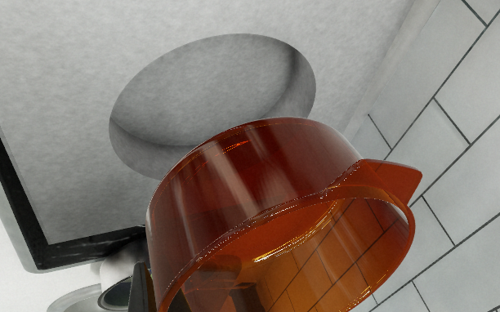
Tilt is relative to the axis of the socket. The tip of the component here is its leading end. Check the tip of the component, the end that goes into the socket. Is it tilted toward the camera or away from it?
Away from it
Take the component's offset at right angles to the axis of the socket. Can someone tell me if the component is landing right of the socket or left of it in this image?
It's landing right of it.
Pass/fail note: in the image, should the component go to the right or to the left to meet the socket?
To the left
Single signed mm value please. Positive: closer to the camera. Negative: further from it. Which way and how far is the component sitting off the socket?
-4.6
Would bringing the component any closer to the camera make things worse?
No
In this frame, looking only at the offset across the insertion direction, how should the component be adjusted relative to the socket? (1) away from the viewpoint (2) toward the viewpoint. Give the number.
2
